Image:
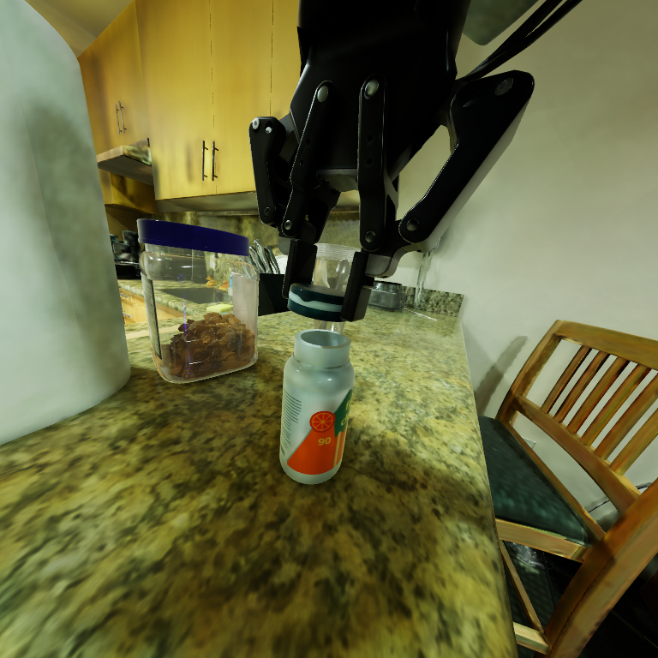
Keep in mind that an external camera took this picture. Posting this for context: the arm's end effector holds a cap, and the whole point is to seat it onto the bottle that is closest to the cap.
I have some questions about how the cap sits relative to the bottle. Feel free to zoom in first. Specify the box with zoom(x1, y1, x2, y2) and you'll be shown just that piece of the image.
zoom(260, 240, 410, 390)
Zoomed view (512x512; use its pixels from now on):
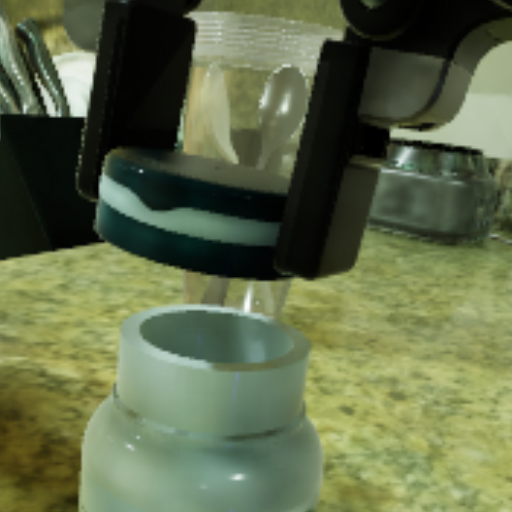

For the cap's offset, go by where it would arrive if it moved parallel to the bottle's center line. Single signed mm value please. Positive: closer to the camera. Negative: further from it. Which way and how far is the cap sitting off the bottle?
3.7

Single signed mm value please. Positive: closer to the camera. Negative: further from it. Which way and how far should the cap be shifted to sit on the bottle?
-3.7
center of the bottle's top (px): (216, 333)
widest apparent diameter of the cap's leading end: 217 px
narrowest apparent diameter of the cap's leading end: 49 px
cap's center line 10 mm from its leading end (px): (212, 193)
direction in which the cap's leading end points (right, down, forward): [-0.20, 0.94, 0.29]
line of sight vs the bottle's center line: 71°
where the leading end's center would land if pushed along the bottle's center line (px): (193, 337)
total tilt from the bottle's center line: 5°
